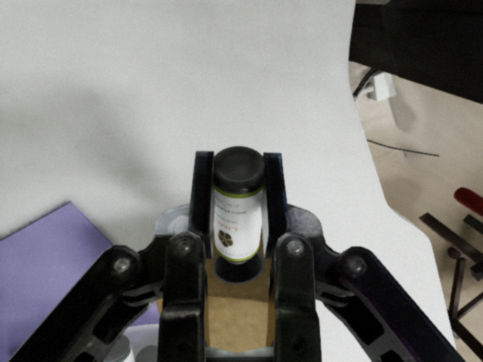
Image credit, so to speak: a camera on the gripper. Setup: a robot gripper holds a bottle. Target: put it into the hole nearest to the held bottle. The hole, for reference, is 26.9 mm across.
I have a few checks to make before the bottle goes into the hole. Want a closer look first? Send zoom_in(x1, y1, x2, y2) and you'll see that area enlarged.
zoom_in(140, 80, 360, 300)
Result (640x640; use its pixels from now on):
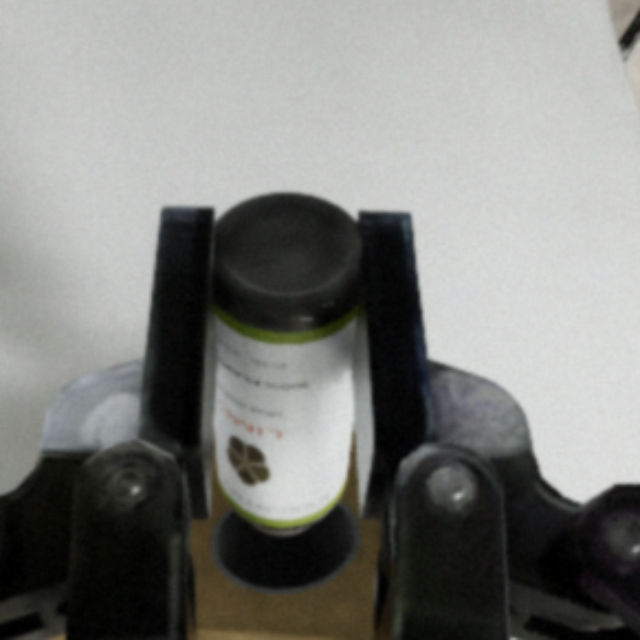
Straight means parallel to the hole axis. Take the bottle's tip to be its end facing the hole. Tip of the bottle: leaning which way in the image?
Left
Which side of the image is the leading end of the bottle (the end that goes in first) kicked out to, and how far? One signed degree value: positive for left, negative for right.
4°
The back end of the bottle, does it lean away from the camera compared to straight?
No
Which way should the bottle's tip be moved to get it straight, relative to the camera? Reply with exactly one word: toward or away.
toward
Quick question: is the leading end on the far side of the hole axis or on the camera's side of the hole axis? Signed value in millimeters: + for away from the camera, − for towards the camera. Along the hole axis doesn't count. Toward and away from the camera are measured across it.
1
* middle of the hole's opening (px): (285, 537)
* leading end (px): (281, 497)
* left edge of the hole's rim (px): (216, 544)
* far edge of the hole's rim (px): (280, 491)
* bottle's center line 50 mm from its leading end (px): (285, 335)
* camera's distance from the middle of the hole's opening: 20.1 cm
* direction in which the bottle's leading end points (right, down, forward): [-0.02, 0.65, 0.76]
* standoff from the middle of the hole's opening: 9 mm
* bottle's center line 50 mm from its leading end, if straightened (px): (257, 267)
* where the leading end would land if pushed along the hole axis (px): (285, 534)
